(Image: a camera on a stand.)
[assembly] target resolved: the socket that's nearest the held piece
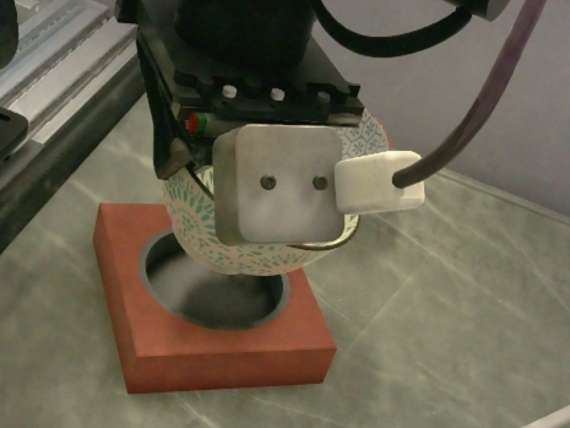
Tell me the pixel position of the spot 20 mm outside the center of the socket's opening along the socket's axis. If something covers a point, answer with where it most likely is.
[223, 248]
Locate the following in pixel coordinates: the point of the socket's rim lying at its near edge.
[201, 321]
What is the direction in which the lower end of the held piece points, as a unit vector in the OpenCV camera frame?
[-0.53, 0.65, 0.55]
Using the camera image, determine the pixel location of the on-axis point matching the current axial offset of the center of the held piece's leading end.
[223, 247]
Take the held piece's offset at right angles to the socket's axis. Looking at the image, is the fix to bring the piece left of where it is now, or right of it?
The fix is to bring it right.
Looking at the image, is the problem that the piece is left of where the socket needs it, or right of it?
It's left of it.
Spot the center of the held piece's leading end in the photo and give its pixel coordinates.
[213, 238]
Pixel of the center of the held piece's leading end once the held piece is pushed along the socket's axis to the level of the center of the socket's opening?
[205, 265]
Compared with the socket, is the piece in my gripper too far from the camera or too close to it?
It's too far from the camera.
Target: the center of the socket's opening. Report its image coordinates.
[215, 274]
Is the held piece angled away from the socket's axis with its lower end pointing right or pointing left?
left
